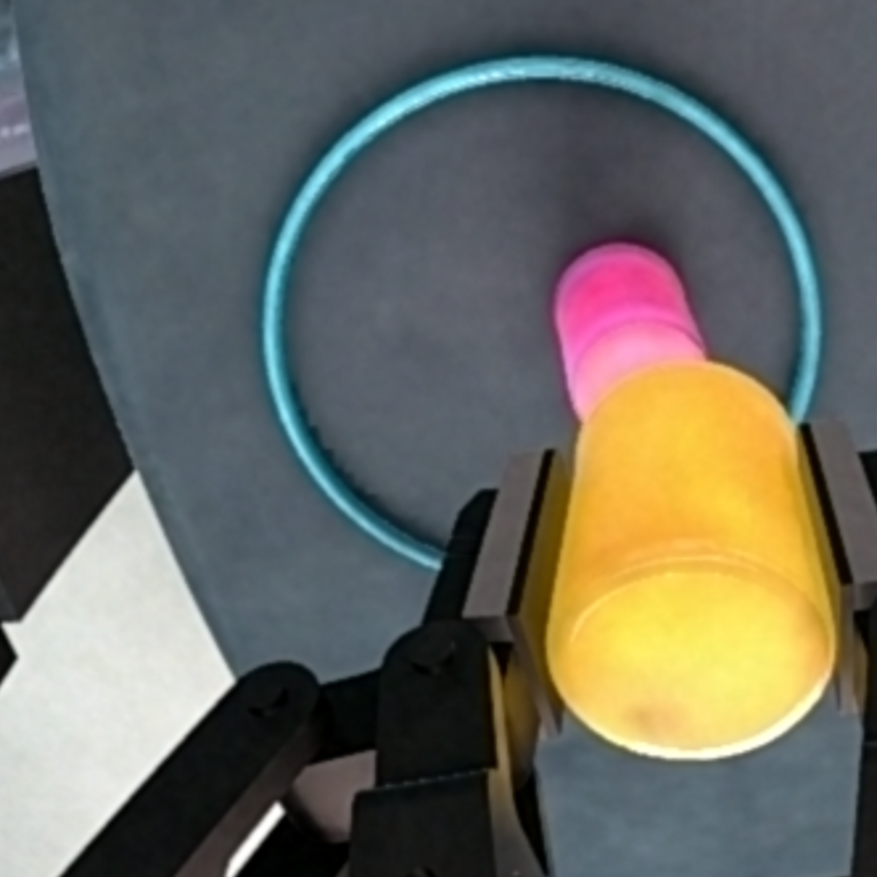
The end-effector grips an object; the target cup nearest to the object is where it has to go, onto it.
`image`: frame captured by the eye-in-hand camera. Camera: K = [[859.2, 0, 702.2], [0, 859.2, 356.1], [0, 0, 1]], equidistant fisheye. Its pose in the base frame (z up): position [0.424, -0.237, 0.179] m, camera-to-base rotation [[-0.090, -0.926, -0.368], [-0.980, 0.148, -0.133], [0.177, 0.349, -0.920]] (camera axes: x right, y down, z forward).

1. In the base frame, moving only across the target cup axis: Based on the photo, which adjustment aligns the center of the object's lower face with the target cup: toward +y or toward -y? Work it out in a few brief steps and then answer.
Move to the right ≈ -3.3 mm, along [0.17, -0.98, 0.00]
Move further from the camera ≈ -3.0 mm, along [-0.98, -0.17, 0.00]
y: -3.3 × -0.98 + -3.0 × -0.17 = 3.7 mm
So: +y
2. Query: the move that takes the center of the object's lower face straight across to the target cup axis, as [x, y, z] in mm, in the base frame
[2.4, 3.8, 0.0]
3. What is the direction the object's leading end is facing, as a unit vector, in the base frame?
[-0.01, -0.15, -0.99]
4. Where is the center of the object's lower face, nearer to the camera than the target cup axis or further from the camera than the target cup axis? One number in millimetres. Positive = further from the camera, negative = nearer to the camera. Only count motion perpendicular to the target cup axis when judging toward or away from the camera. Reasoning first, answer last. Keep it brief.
Leading end at [687, 464], target cup at [643, 389]
Gap along the axis ≈ 28.4 mm
Pushed straight on, it lands at [664, 397]
Its miss has a component of 13.9 px further from the camera
Scale that way ≈ 4.66 px/mm
Offset = 13.9 / 4.66 = 3.0 mm
So: 3.0
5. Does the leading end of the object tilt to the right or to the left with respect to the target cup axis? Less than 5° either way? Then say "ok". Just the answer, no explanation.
right
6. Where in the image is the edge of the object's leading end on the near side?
[656, 364]
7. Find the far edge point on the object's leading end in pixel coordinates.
[715, 552]
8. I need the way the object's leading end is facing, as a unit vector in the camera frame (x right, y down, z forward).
[-0.02, -0.36, 0.93]
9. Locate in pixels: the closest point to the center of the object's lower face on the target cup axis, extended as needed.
[663, 455]
